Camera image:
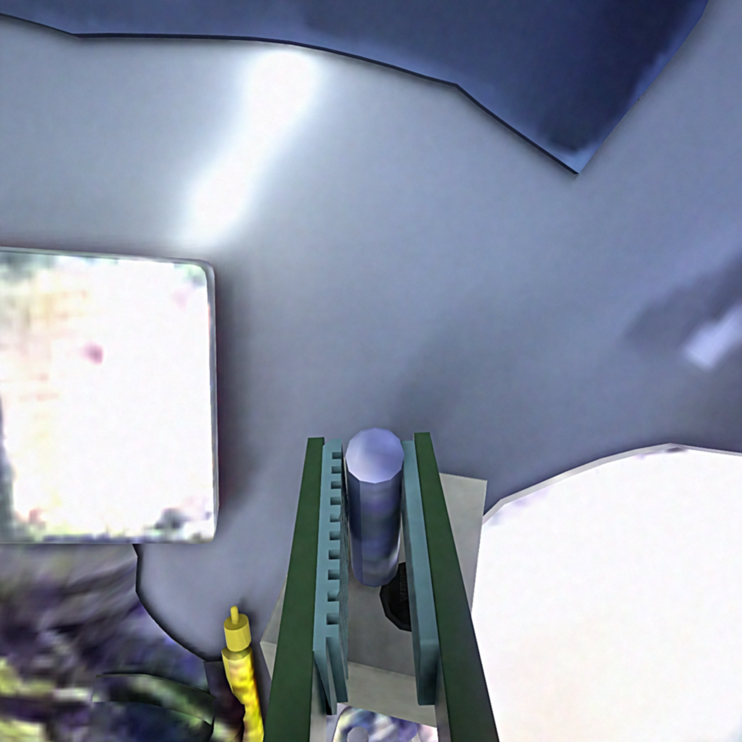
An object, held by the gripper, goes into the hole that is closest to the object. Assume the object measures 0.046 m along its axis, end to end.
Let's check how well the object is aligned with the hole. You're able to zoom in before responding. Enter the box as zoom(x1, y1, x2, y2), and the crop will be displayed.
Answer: zoom(150, 400, 460, 710)
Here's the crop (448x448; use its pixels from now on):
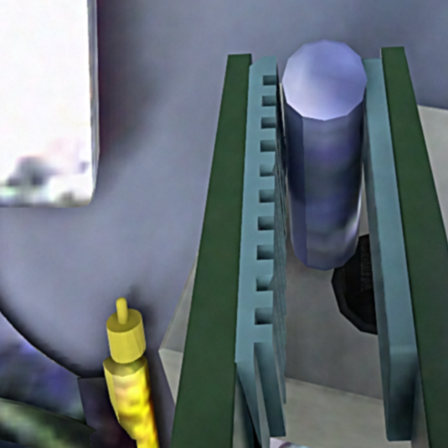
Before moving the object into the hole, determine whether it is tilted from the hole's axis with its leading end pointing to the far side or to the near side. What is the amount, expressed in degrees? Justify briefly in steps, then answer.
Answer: If it were straight, the object would be seen about 33° from end-on
It's seen about 30° from end-on
Its back end leans 33 - 30 = 3° to the near side, so its leading end points to the far side
So: far side, 3°
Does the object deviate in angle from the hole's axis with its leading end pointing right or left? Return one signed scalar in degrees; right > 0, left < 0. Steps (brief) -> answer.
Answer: Leading end at [324, 240]
30 mm back along its center line: [323, 139]
If it were straight, that would be at [319, 131]
The difference has a component of 3.8 px right
At about 6.39 px/mm, that's 3.8 / 6.39 = 0.6 mm
Its back end leans asin(0.6 / 30) = 1° that way, so its leading end points left
So: -1
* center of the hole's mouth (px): [384, 281]
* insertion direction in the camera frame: [0.03, 0.78, 0.63]
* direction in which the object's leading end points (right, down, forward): [0.01, 0.75, 0.67]
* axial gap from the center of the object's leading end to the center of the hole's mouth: 14.4 mm
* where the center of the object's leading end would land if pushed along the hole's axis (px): [327, 283]
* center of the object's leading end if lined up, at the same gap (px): [385, 238]
